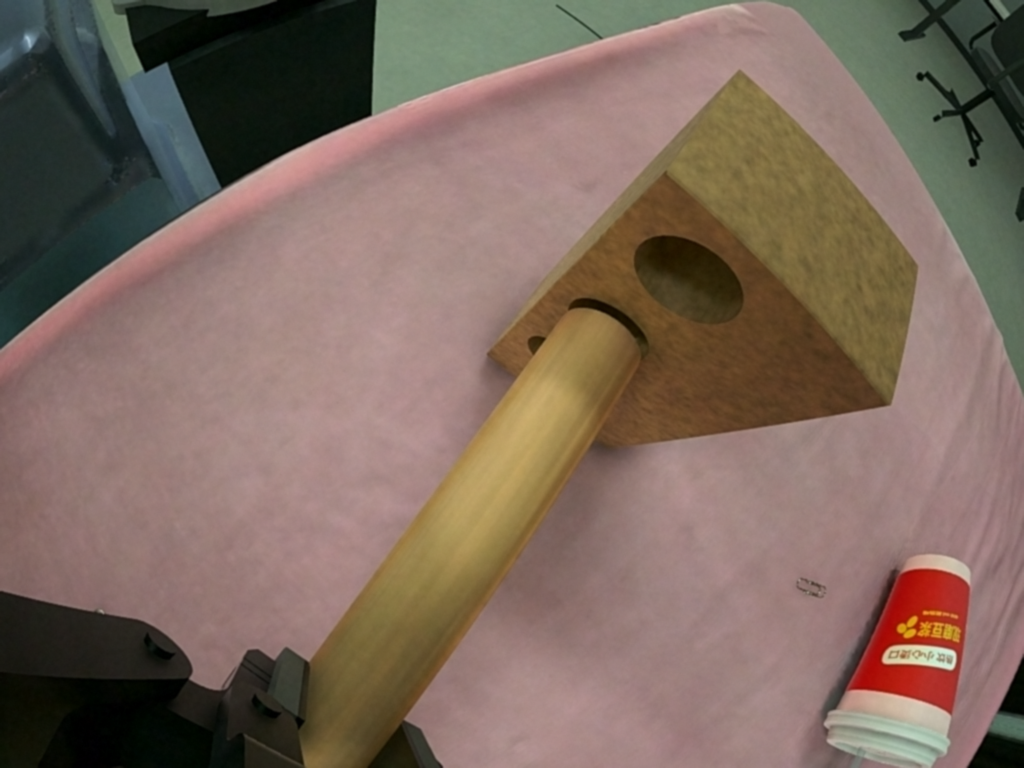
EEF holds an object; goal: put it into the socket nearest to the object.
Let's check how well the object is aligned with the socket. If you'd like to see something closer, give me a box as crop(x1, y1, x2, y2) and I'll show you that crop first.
crop(350, 200, 760, 610)
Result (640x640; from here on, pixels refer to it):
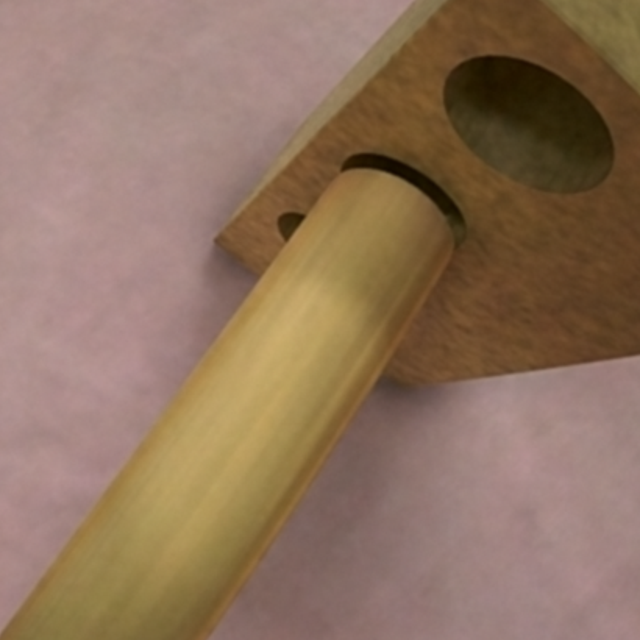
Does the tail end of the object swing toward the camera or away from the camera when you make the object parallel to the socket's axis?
away
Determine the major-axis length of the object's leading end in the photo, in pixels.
140 px
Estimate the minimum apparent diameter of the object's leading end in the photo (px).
75 px
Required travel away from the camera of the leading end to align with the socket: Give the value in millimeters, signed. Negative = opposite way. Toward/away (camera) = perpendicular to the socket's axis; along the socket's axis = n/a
0.0
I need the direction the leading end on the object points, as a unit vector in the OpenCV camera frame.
[0.55, -0.74, 0.38]
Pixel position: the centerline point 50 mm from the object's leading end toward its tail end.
(240, 443)
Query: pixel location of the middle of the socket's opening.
(402, 204)
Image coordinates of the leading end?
(393, 216)
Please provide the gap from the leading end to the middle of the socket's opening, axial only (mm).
3.2 mm
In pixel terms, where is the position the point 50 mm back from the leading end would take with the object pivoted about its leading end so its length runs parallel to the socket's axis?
(237, 447)
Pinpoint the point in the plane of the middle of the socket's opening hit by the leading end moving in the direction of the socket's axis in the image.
(401, 203)
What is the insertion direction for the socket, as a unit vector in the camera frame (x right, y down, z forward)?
[0.56, -0.78, 0.29]
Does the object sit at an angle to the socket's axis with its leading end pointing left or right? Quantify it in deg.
0°
